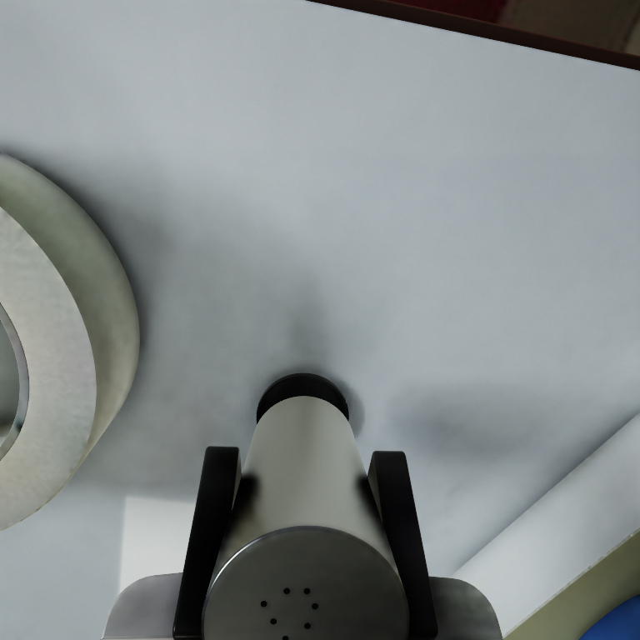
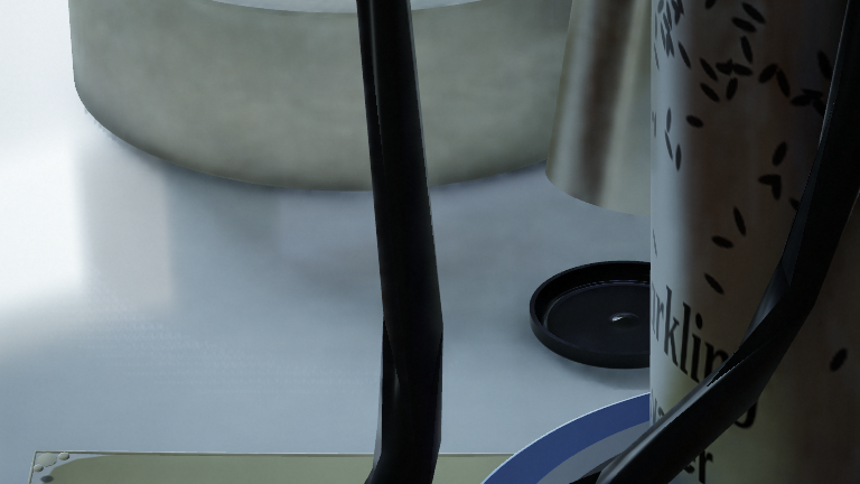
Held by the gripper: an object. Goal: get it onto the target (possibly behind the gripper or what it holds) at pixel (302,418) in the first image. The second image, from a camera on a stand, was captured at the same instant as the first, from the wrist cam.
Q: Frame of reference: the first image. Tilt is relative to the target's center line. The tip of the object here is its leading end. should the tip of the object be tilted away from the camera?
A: no

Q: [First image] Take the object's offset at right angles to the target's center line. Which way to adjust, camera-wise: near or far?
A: Far.
